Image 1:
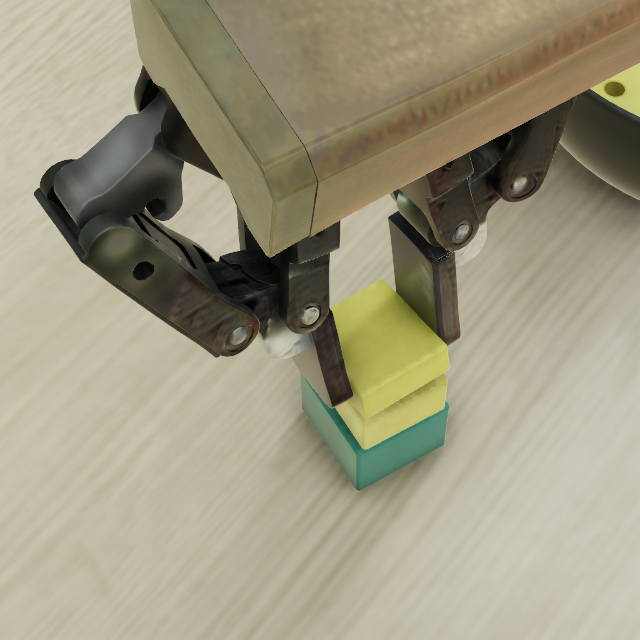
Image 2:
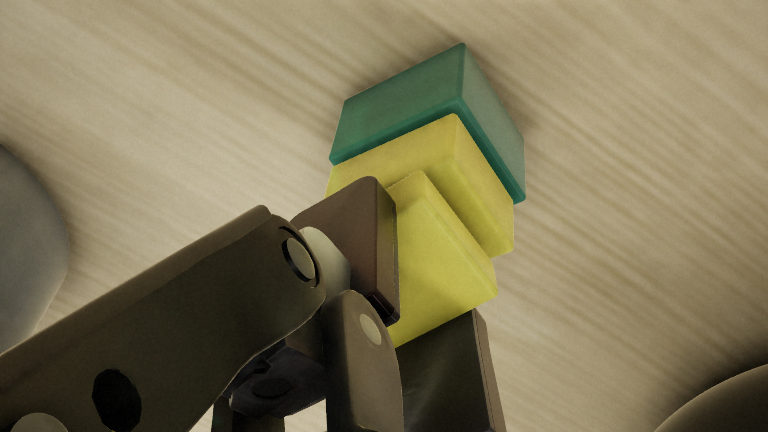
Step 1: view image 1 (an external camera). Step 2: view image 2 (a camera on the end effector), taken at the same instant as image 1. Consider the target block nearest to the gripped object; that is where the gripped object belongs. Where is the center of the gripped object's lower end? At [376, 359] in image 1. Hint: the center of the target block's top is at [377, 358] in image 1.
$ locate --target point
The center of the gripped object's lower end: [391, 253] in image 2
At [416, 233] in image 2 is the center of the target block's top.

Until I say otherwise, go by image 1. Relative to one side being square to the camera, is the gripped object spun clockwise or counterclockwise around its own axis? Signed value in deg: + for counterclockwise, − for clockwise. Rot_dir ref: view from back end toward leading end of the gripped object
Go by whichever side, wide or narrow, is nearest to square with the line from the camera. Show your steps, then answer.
Across its leading end, its midline runs from [334, 384] to [418, 335]
Square to the camera, that would run from [327, 368] to [426, 350]
So it's rolled about 25° counterclockwise
Answer: 25
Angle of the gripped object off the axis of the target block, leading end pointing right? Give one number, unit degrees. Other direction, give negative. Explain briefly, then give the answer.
Leading end at [376, 359]
10 mm back along its center line: [372, 336]
If it were straight, that would be at [377, 340]
The difference has a component of 5.1 px left
At about 3.68 px/mm, that's 5.1 / 3.68 = 1.4 mm
Its back end leans asin(1.4 / 10) = 8° that way, so its leading end points right
Answer: 8
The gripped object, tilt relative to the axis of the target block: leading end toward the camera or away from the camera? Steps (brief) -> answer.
Leading end at [376, 359]
10 mm back along its center line: [372, 336]
If it were straight, that would be at [377, 340]
The difference has a component of 3.8 px away from the camera
At about 3.09 px/mm, that's 3.8 / 3.09 = 1.2 mm
Its back end leans asin(1.2 / 10) = 7° that way, so its leading end points toward the camera
Answer: Toward
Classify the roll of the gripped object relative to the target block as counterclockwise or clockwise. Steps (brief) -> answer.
Across its leading end, its midline runs from [334, 384] to [418, 335]
Matched to the target block, that would run from [333, 382] to [419, 336]
So it's rolled about 2° counterclockwise
Answer: Counterclockwise
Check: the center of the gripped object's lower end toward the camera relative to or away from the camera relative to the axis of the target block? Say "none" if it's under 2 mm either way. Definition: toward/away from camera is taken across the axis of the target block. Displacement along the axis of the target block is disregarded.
Toward
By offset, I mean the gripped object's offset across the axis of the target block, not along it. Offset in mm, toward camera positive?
4.6 mm
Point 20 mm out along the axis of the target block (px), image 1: [378, 319]
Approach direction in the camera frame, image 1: [0.02, 0.55, 0.83]
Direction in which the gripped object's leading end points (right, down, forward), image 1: [0.15, 0.65, 0.74]
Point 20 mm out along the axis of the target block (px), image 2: [408, 304]
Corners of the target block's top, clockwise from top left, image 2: [316, 214], [451, 157], [516, 252], [386, 297]
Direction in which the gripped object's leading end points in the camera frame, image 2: [-0.01, -0.55, 0.83]
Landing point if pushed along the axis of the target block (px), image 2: [395, 231]
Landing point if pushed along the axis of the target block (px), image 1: [376, 372]
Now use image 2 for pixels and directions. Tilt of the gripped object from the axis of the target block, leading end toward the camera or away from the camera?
Away
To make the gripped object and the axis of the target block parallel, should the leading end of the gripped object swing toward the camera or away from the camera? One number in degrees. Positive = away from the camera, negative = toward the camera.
-8
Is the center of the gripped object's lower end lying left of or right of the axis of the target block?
Left
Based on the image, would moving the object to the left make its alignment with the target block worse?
Yes
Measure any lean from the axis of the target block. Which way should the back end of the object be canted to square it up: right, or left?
It should be canted left.
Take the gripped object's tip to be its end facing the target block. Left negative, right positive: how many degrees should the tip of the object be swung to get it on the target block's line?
6°
